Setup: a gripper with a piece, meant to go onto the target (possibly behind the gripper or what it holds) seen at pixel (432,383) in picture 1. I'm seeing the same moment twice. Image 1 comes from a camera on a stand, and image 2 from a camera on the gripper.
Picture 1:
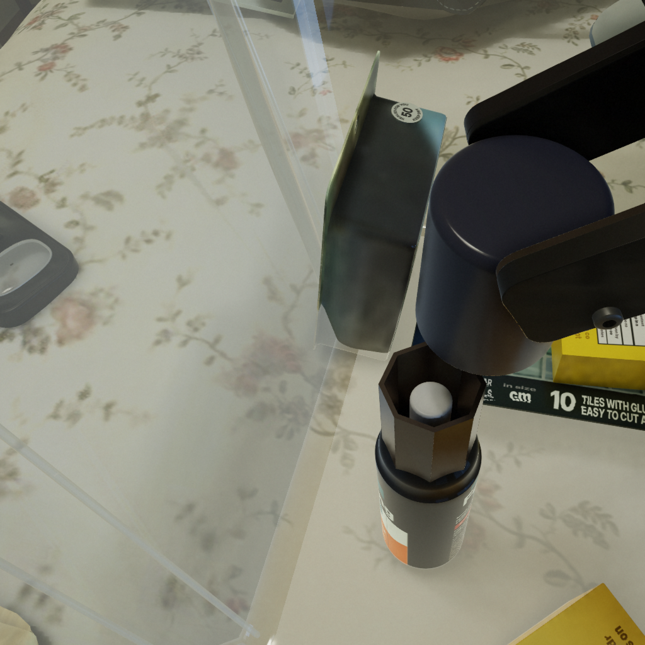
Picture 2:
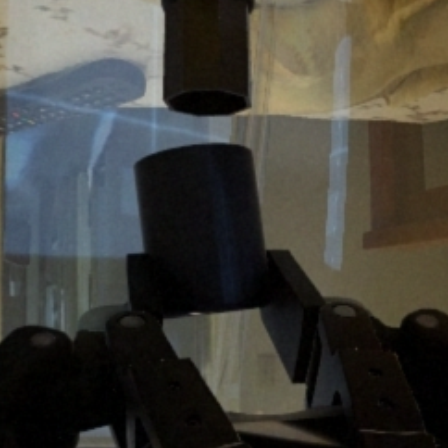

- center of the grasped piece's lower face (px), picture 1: x=485, y=312
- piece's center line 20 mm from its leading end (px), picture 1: x=499, y=267
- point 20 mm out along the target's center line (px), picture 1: x=435, y=342
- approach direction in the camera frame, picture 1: [0.11, 0.59, 0.80]

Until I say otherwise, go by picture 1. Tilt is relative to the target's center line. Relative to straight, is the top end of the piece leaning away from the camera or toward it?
It leans 7.1 degrees toward the camera.

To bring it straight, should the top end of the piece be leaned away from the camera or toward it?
Lean it 7.1 degrees away from the camera.
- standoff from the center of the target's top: 0.0221 m
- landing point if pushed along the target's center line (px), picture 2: x=193, y=88
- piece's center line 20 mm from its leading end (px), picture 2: x=201, y=229

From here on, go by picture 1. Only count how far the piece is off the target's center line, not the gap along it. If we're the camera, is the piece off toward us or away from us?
away from us

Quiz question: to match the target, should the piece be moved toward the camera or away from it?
Toward it
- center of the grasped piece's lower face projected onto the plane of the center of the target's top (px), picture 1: x=477, y=360
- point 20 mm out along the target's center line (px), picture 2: x=207, y=164
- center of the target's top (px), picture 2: x=208, y=103
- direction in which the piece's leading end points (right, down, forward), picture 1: [0.07, 0.48, 0.88]
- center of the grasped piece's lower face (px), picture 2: x=192, y=160

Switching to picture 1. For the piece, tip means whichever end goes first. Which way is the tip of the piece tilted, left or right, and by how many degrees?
Left, 3.6 degrees
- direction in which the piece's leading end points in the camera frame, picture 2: [-0.12, -0.99, 0.08]

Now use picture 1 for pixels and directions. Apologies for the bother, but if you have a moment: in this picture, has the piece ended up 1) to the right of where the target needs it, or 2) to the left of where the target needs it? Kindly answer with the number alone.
1

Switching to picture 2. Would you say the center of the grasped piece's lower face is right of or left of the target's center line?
left

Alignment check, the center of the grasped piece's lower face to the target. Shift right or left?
right
